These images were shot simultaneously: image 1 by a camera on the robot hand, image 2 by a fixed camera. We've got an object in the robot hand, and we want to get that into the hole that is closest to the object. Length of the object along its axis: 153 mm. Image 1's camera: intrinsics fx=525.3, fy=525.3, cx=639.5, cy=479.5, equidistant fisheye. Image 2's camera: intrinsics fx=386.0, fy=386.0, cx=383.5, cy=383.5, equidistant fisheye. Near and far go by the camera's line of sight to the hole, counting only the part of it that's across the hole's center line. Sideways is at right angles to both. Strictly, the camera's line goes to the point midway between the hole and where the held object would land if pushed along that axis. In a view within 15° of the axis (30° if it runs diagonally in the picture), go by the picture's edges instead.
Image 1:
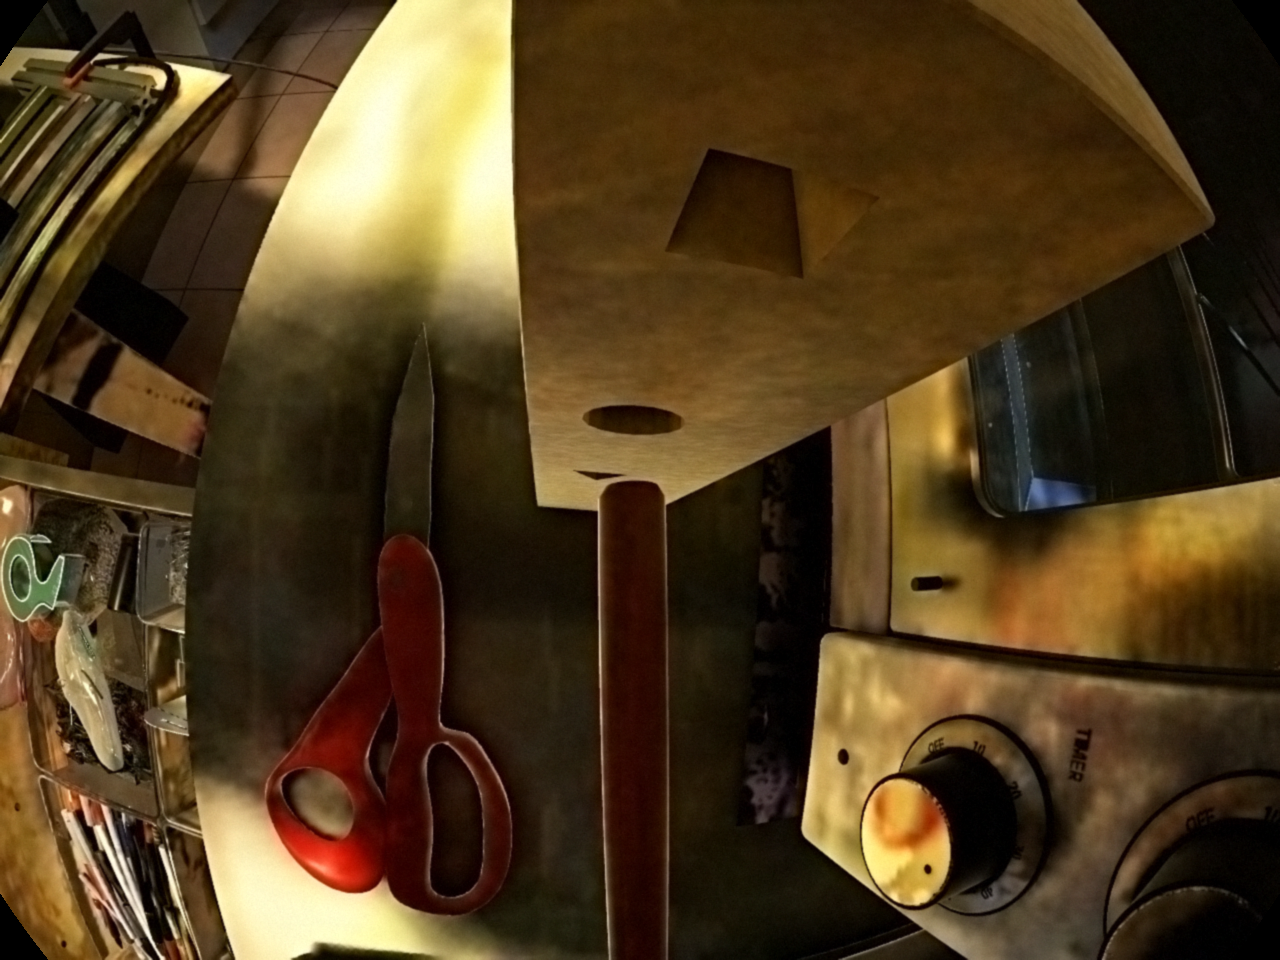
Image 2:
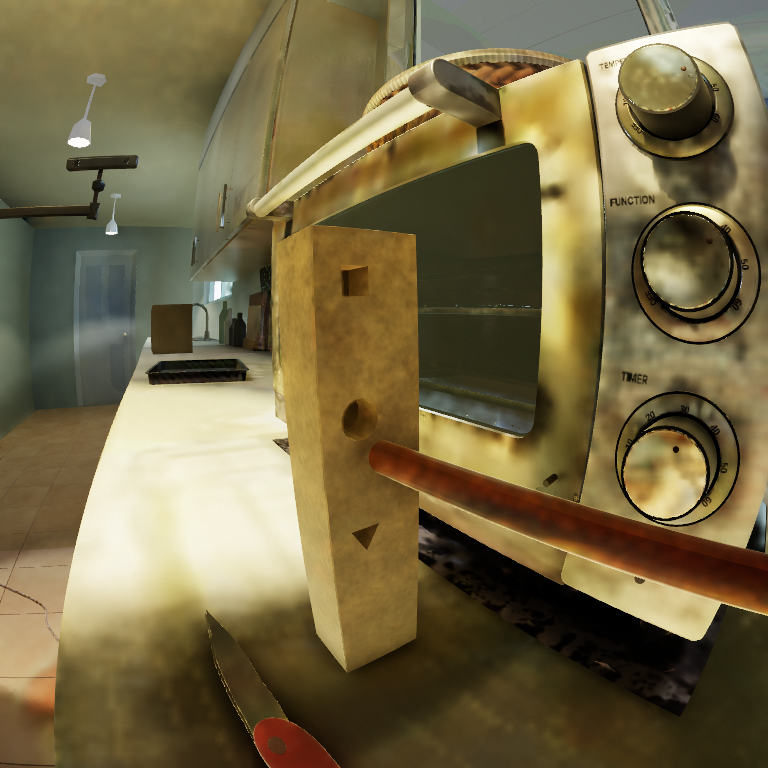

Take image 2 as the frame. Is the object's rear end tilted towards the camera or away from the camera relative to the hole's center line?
Away
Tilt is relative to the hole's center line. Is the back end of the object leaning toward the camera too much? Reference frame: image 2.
No
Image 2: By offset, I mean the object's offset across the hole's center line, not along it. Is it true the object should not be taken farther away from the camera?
Yes
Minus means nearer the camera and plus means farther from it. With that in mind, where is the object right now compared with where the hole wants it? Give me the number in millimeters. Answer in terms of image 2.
+6.3 mm
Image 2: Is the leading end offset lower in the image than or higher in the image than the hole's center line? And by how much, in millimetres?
Lower, 6.7 mm
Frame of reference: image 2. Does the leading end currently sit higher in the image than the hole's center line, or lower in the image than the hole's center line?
Lower
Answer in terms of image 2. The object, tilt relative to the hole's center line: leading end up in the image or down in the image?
Down
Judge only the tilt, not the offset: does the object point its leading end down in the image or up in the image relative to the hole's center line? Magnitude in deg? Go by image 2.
Down, 4°
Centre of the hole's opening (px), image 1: (633, 421)
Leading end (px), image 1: (632, 485)
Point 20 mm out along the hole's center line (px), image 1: (623, 594)
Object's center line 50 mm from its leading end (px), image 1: (636, 844)
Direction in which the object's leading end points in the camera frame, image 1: [-0.01, -0.98, 0.19]
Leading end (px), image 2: (378, 454)
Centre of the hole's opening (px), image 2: (360, 419)
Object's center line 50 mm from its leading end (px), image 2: (535, 512)
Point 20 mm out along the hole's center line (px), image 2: (402, 437)
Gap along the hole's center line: 6.1 mm
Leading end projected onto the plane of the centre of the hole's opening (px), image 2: (366, 448)
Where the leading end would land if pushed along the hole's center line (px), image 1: (634, 440)
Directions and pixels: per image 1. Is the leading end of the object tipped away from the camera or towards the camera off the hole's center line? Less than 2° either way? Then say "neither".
neither
